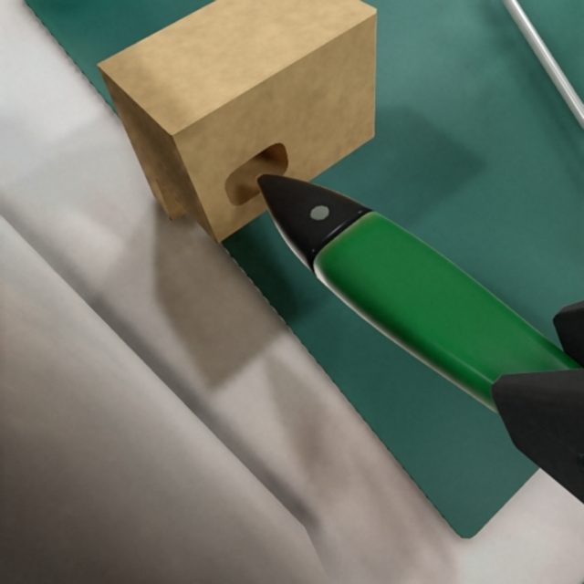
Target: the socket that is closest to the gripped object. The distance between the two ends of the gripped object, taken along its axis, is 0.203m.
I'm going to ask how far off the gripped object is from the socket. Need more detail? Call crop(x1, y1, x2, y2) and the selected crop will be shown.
crop(240, 80, 470, 310)
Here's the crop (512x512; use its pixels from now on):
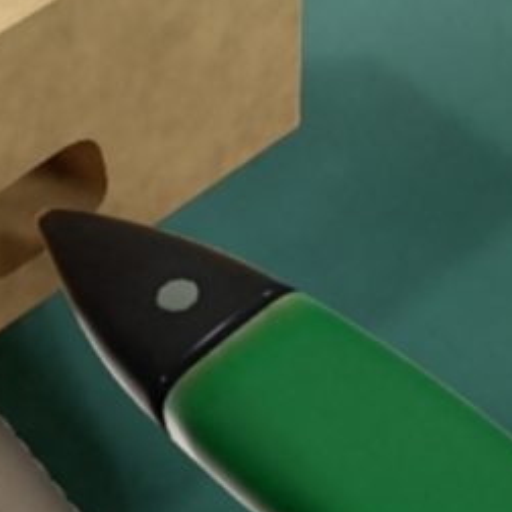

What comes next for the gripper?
Swing the gripped object's back end 3° toward the bottom of the picture and 6° away from the viewer, pivoting on its leading end. Then push it straight in.

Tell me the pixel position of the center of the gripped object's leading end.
(43, 220)

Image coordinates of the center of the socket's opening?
(39, 210)

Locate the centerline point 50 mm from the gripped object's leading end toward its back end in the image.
(317, 427)

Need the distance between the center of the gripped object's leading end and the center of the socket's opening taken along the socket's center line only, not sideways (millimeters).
1.4 mm

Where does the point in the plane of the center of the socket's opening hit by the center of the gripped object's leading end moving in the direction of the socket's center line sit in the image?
(37, 214)
